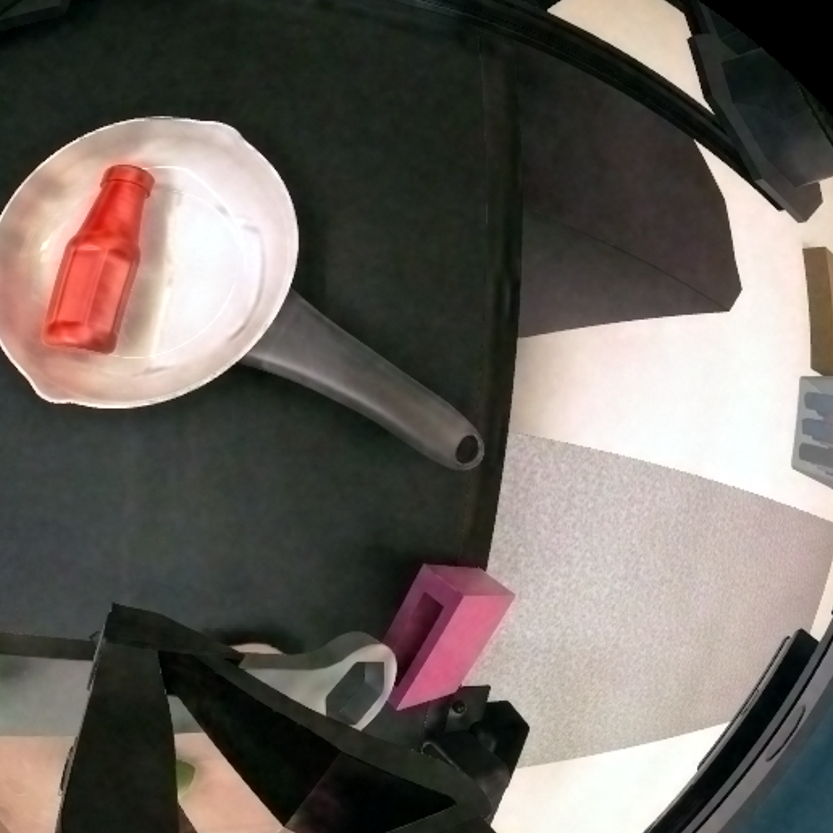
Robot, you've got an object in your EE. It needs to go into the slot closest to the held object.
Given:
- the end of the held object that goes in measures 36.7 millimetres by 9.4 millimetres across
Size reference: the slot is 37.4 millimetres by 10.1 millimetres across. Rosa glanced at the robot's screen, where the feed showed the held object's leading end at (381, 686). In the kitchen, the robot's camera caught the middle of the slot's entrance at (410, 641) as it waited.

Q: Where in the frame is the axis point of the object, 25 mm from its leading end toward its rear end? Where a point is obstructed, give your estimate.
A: (333, 688)
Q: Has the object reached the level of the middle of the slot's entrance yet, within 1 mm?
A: no
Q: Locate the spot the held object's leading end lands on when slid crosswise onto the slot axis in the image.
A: (385, 644)
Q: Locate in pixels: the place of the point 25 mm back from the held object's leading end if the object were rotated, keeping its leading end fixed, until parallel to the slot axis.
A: (329, 697)
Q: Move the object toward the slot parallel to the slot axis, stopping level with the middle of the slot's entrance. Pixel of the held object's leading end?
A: (406, 680)
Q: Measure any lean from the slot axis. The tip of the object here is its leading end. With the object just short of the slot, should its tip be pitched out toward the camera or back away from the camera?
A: Out toward the camera
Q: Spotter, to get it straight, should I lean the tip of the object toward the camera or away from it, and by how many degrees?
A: Toward the camera, 4°
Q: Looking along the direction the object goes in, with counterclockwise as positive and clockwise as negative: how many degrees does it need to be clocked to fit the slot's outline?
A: -11°
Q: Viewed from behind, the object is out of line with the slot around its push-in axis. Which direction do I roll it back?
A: Clockwise
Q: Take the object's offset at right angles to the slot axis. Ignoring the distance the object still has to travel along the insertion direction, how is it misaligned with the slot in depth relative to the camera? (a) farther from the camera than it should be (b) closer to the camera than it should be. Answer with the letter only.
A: a
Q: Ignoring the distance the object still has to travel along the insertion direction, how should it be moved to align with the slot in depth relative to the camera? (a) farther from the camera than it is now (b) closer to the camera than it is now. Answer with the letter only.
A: b
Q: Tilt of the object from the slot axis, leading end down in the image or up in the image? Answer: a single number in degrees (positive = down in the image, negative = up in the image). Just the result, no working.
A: 6
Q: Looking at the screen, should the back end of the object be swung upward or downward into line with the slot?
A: downward
